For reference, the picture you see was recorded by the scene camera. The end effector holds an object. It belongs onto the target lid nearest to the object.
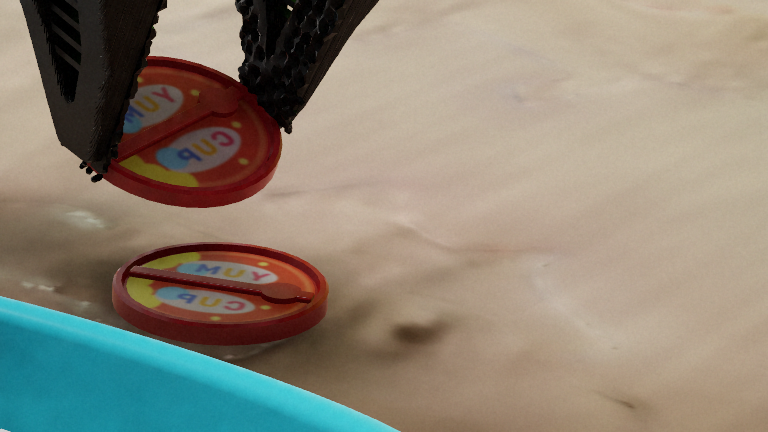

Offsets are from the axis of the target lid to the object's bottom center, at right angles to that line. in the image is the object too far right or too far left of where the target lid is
too far left
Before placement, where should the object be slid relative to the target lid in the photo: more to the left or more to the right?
It should be slid more to the right.
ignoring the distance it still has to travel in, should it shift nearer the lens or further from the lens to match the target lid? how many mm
nearer the lens, 10 mm
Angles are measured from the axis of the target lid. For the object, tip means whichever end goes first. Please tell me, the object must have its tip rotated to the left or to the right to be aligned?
To the right.
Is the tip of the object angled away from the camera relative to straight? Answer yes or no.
yes
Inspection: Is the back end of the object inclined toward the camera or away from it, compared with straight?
The back end is inclined 18° toward the camera.
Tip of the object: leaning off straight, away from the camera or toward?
Away
